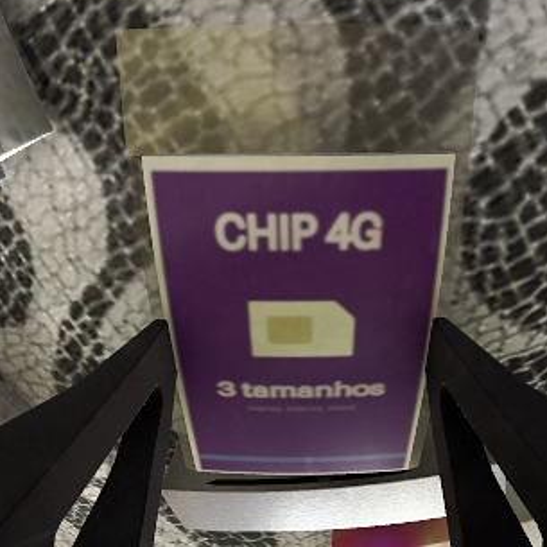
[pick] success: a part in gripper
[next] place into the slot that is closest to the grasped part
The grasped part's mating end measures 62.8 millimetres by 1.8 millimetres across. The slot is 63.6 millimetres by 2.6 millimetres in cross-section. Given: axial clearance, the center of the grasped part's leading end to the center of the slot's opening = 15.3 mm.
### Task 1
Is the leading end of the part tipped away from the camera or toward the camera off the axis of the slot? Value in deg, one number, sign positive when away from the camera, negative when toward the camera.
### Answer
7
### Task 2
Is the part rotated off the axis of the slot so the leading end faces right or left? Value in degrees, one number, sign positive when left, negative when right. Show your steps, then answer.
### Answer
Leading end at [302, 472]
50 mm back along its center line: [300, 337]
If it were straight, that would be at [250, 333]
The difference has a component of 44.7 px right
At about 4.64 px/mm, that's 44.7 / 4.64 = 9.6 mm
Its rear end leans asin(9.6 / 50) = 11° that way, so its leading end points left
So: 11
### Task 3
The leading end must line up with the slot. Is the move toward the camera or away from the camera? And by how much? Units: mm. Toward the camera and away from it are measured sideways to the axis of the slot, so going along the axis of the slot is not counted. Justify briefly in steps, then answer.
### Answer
Leading end at [302, 472], slot at [304, 480]
Gap along the axis ≈ 15.3 mm
Pushed straight in, it lands at [314, 501]
Its miss has a component of 23.7 px toward the camera
Scale that way ≈ 2.5 px/mm
Offset = 23.7 / 2.5 = 9.5 mm
So: Away, 9.5 mm
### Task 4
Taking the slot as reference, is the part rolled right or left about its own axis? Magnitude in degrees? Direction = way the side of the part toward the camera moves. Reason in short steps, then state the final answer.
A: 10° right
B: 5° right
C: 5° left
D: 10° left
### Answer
Across its leading end, its midline runs from [192, 468] to [411, 466]
Matched to the slot, that would run from [194, 460] to [412, 474]
So it's rolled about 5° right
So: B
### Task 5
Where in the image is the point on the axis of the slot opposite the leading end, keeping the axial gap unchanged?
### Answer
[292, 449]
